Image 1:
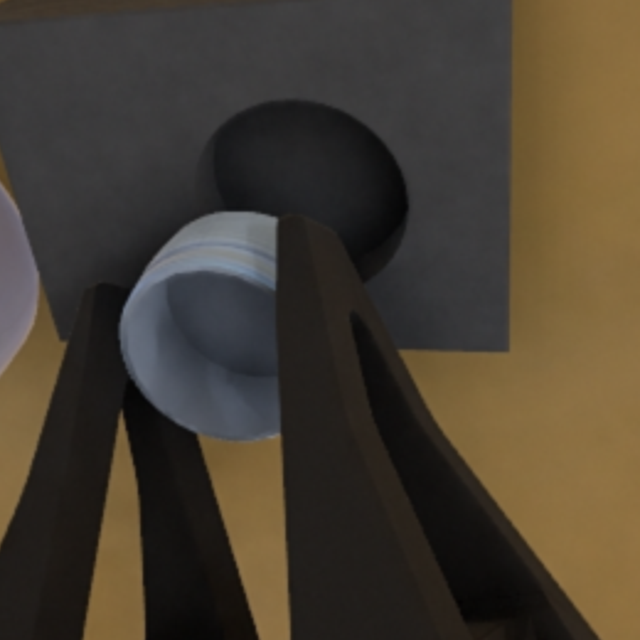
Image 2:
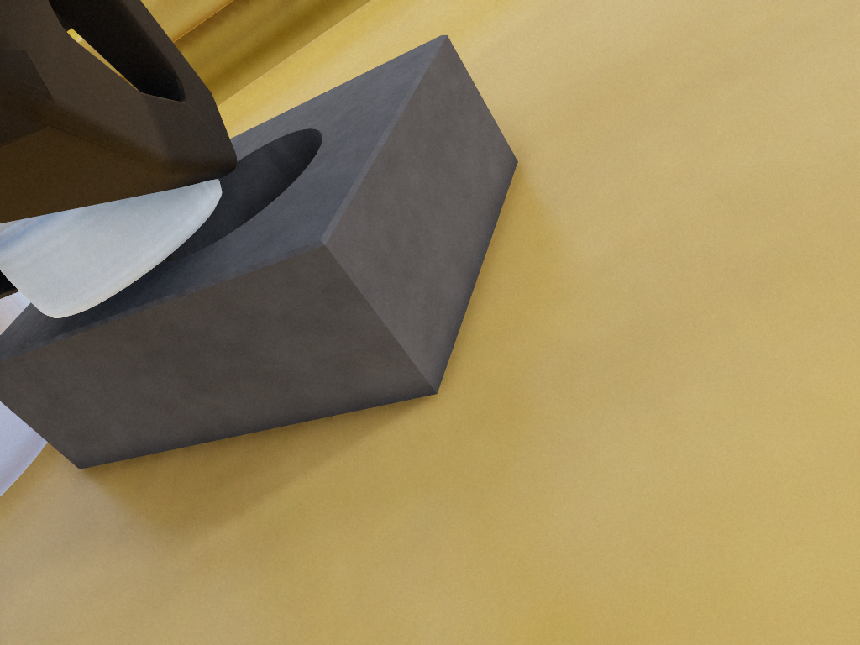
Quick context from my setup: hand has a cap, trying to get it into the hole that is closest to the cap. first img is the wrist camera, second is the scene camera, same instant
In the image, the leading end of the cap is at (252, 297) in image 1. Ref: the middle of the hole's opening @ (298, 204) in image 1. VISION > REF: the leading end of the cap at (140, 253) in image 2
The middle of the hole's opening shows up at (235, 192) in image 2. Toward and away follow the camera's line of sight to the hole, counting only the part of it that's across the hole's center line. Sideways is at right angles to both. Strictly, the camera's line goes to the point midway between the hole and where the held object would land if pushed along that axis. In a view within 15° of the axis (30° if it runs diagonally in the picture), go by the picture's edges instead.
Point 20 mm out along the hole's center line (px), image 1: (269, 269)
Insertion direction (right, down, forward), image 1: [0.23, -0.53, 0.81]
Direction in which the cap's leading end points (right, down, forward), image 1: [0.26, -0.48, 0.84]
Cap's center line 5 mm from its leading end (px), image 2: (118, 227)
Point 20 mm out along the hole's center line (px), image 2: (154, 89)
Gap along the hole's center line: 3 mm
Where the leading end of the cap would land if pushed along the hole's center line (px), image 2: (152, 266)
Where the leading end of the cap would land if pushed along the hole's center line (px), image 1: (256, 289)

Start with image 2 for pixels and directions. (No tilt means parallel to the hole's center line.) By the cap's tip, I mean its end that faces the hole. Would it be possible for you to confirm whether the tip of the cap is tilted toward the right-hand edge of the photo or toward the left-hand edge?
It is tilted toward the left-hand edge.

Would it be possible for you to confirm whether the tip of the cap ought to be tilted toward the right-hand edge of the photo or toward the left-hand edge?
It ought to be tilted toward the right-hand edge.

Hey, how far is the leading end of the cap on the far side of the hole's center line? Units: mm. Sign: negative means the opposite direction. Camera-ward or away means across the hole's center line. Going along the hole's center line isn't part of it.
-4

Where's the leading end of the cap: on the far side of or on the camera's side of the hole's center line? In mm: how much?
Camera's side, 4 mm

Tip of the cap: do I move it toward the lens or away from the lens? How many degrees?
Away from the lens, 3°
